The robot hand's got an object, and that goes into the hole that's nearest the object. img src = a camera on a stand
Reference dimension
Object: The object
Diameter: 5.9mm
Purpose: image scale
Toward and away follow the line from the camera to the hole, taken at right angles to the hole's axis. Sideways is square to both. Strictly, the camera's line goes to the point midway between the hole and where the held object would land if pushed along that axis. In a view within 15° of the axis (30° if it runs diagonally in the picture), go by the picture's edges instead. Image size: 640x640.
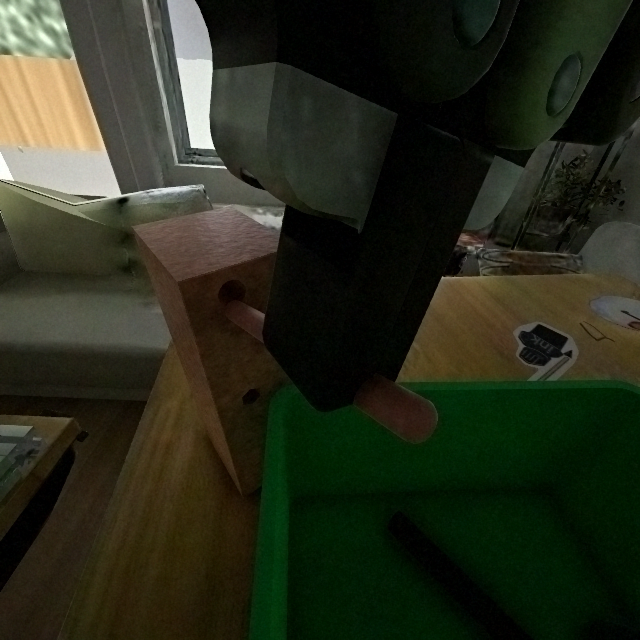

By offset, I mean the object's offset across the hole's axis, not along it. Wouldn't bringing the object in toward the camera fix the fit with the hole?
Yes
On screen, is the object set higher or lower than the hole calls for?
lower
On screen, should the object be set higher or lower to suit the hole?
higher
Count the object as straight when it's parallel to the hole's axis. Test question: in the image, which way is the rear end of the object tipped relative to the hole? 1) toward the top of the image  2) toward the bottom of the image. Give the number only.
1
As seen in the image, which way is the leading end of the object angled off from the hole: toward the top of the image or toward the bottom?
bottom
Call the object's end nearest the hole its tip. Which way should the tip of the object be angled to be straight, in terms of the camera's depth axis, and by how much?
Toward the camera, 15°
